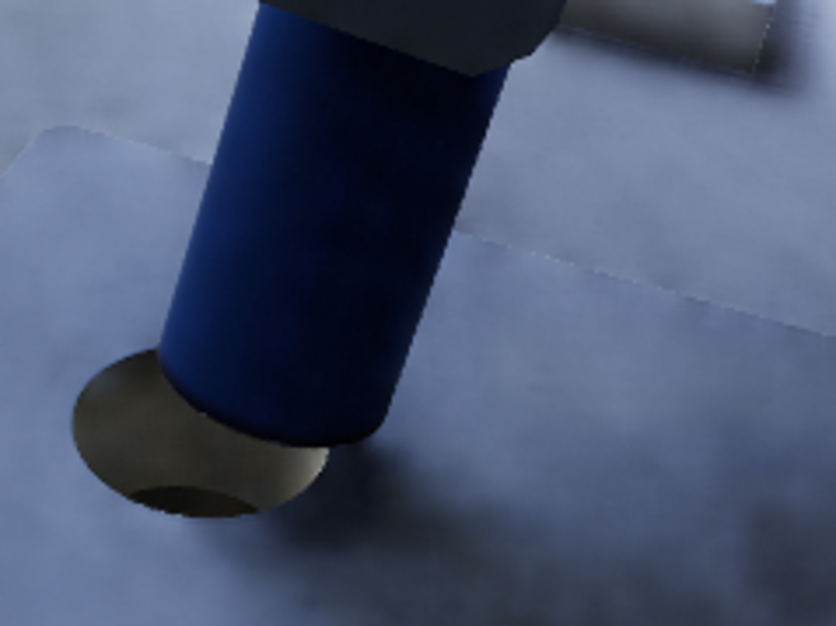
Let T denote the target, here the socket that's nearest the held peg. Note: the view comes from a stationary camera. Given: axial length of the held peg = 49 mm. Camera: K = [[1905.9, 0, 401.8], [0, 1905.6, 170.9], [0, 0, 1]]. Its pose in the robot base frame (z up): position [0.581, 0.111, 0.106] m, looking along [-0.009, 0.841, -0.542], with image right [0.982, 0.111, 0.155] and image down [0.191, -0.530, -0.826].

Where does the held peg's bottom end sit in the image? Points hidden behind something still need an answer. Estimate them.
[271, 384]
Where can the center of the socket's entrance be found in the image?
[202, 426]
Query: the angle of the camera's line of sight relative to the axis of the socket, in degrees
49°
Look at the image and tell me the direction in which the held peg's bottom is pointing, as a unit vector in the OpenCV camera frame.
[-0.30, 0.88, 0.37]
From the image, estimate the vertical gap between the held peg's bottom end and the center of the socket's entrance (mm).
6 mm
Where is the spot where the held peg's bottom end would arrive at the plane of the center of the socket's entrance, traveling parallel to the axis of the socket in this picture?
[261, 447]
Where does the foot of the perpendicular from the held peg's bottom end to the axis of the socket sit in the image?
[210, 363]
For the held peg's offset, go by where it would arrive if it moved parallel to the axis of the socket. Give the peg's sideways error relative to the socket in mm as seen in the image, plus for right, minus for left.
+4 mm
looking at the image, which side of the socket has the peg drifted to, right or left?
right
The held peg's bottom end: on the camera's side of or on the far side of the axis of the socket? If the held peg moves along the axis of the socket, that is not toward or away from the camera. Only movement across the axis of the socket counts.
Camera's side
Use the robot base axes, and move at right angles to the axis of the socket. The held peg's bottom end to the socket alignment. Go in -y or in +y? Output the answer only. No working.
+y
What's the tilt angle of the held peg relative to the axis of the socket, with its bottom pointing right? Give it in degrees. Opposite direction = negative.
-8
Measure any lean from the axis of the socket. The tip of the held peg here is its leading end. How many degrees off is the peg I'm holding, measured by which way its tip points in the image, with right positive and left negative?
-8°
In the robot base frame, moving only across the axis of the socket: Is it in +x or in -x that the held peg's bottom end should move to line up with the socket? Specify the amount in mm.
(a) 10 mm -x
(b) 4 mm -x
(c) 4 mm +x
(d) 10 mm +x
b
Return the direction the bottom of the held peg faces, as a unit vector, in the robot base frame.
[-0.13, -0.19, -0.97]
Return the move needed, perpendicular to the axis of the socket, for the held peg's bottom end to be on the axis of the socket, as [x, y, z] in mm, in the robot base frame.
[-4.3, 0.9, 0.0]
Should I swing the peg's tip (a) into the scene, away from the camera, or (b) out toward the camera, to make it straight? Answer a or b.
a
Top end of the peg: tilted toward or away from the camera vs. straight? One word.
away
